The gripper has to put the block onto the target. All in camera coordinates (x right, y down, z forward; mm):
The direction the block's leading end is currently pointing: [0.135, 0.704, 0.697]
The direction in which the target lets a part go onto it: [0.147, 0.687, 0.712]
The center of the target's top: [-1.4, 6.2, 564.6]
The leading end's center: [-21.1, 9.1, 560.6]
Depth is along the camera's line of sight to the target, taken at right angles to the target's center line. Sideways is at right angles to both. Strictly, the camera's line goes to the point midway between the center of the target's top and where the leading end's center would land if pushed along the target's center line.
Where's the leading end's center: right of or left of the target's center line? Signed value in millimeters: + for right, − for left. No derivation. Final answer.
-20
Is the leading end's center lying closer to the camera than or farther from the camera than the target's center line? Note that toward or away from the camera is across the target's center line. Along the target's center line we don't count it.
closer
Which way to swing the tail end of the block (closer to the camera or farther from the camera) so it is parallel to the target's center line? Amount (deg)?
closer, 1°
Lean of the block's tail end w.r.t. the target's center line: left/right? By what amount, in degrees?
right, 1°
